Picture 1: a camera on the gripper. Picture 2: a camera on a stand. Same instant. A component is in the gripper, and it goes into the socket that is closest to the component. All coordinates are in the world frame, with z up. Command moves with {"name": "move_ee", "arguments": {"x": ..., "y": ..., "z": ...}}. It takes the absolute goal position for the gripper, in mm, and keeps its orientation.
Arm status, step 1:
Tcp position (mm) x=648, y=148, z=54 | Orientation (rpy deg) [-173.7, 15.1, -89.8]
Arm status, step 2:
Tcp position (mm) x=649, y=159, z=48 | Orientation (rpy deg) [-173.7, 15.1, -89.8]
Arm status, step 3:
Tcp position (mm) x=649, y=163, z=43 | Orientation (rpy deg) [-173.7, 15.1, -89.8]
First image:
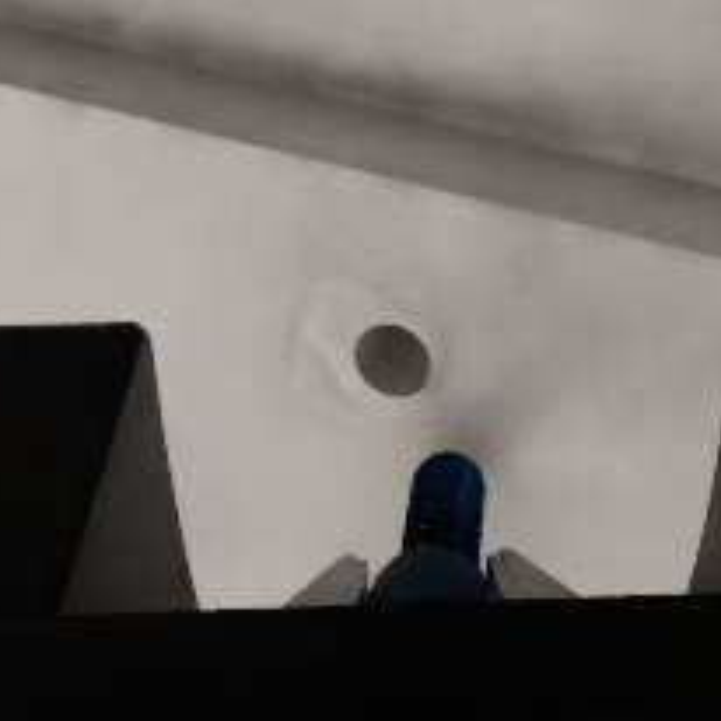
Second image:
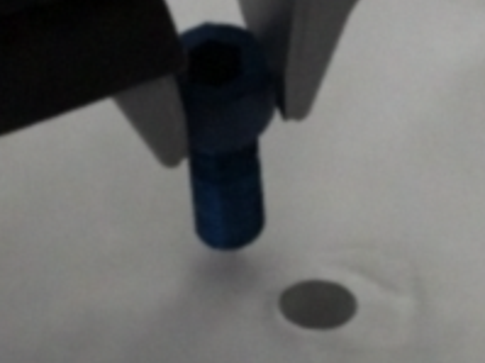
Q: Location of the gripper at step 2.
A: x=649, y=159, z=48
